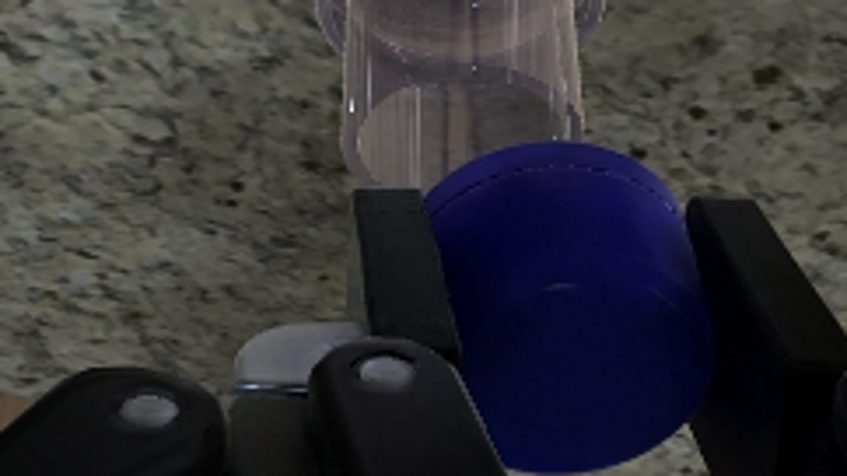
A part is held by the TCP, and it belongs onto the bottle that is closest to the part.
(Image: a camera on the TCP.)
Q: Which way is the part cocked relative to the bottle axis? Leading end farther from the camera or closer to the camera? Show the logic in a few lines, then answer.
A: If it were straight, the part would be seen about 54° from end-on
It's seen about 42° from end-on
Its back end leans 54 - 42 = 12° closer to the camera, so its leading end points farther from the camera
Answer: Farther
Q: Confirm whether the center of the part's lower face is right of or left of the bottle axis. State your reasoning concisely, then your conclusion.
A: Leading end at [542, 251], bottle at [461, 145]
Gap along the axis ≈ 6.4 mm
Pushed straight on, it lands at [539, 203]
Its miss has a component of 74.7 px right
Scale that way ≈ 9.52 px/mm
Offset = 74.7 / 9.52 = 7.8 mm
Answer: Right
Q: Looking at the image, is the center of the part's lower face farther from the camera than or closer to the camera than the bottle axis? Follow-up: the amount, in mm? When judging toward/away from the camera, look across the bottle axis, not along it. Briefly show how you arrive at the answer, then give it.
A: Leading end at [542, 251], bottle at [461, 145]
Gap along the axis ≈ 6.4 mm
Pushed straight on, it lands at [539, 203]
Its miss has a component of 60.2 px farther from the camera
Scale that way ≈ 5.9 px/mm
Offset = 60.2 / 5.9 = 10.2 mm
Answer: 10.2 mm farther
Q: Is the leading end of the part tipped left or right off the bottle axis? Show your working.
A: Leading end at [542, 251]
10 mm back along its center line: [554, 317]
If it were straight, that would be at [546, 331]
The difference has a component of 8.0 px right
At about 10.06 px/mm, that's 8.0 / 10.06 = 0.8 mm
Its back end leans asin(0.8 / 10) = 5° that way, so its leading end points left
Answer: Left
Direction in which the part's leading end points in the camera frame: [0.02, -0.59, 0.81]
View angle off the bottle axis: 50°
